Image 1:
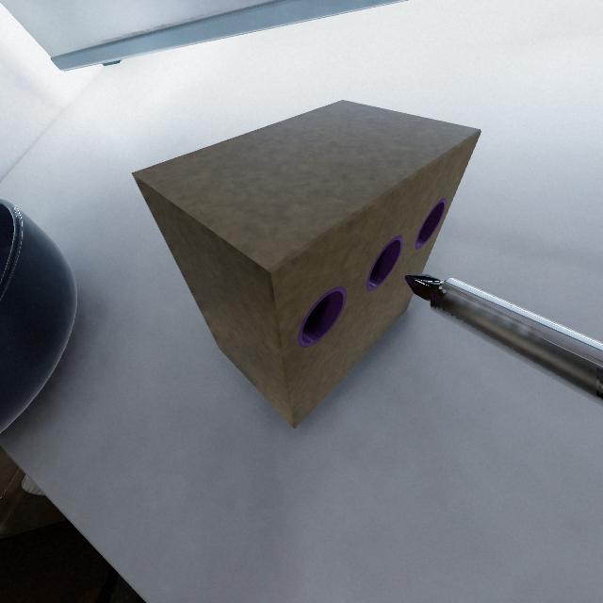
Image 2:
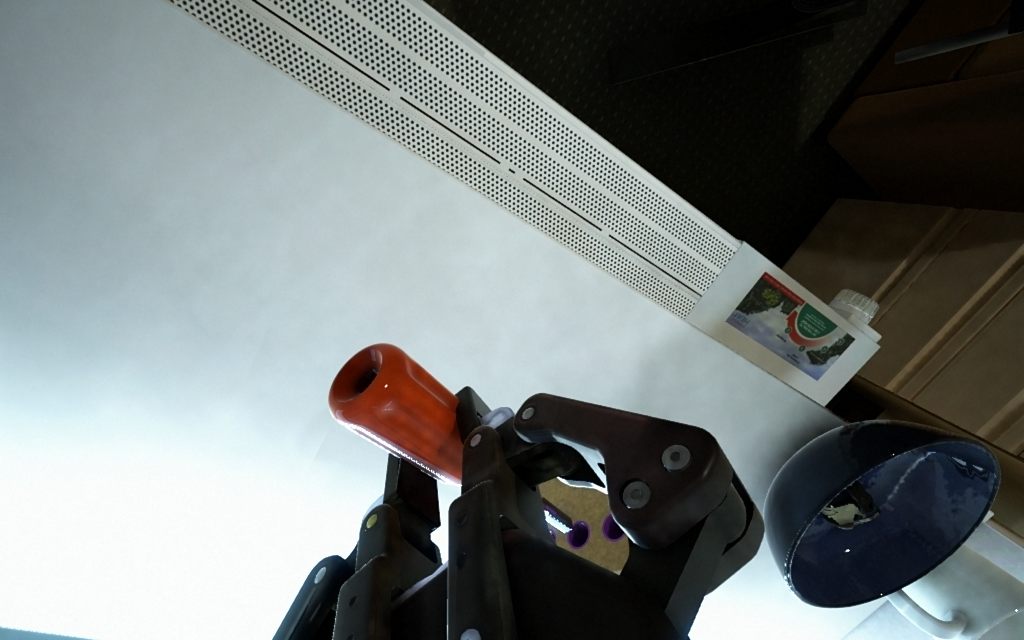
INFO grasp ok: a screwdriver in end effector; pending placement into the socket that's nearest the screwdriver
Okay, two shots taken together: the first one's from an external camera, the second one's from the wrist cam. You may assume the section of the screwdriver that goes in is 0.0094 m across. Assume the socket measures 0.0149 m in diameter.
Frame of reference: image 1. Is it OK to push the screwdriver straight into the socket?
Not yet. Tilt the screwdriver's back end 17.1 degrees away from the camera, pivoting on its leading end. Then push it straight in.
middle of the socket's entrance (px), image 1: (385, 264)
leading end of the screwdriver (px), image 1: (405, 276)
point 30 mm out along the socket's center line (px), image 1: (496, 323)
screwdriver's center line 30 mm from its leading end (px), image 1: (528, 337)
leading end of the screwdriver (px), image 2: (572, 528)
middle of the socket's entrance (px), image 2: (578, 534)
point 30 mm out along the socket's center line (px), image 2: (551, 511)
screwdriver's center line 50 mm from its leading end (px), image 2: (539, 505)
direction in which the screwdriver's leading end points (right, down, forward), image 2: [0.47, 0.61, 0.63]
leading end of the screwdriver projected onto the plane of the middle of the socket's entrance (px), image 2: (577, 533)
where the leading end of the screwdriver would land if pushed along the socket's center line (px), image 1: (385, 265)
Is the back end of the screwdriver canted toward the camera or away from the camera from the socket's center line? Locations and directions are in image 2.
toward
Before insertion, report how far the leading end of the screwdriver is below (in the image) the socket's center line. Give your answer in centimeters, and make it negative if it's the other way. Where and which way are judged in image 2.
-0.03
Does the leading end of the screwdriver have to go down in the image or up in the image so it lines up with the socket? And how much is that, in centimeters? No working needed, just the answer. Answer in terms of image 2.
down, 0.03 cm
